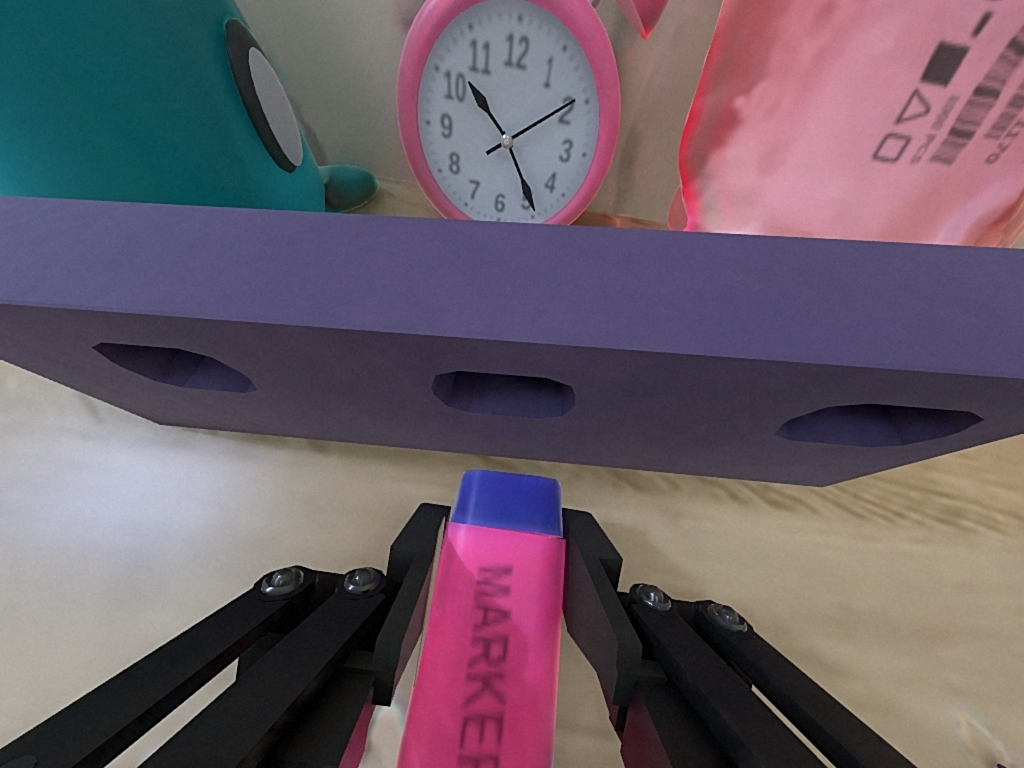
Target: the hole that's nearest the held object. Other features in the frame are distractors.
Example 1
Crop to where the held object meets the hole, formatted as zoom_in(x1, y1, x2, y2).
zoom_in(210, 188, 790, 768)
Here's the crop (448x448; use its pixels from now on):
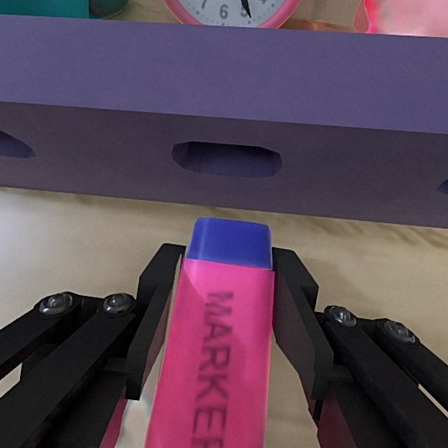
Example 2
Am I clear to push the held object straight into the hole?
Not yet. Tilt the held object's rear end 3 degrees towards the camera, pivoting on its leading end. Move the held object 4 mm left and 19 mm towards the camera. Then push it straight in.
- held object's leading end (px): (232, 224)
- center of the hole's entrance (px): (226, 161)
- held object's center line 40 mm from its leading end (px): (213, 403)
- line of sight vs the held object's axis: 79 degrees
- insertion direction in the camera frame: [0.10, -0.85, 0.51]
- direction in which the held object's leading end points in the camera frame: [0.11, -0.88, 0.46]
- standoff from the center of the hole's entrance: 11 mm
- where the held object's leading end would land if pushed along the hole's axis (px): (236, 189)
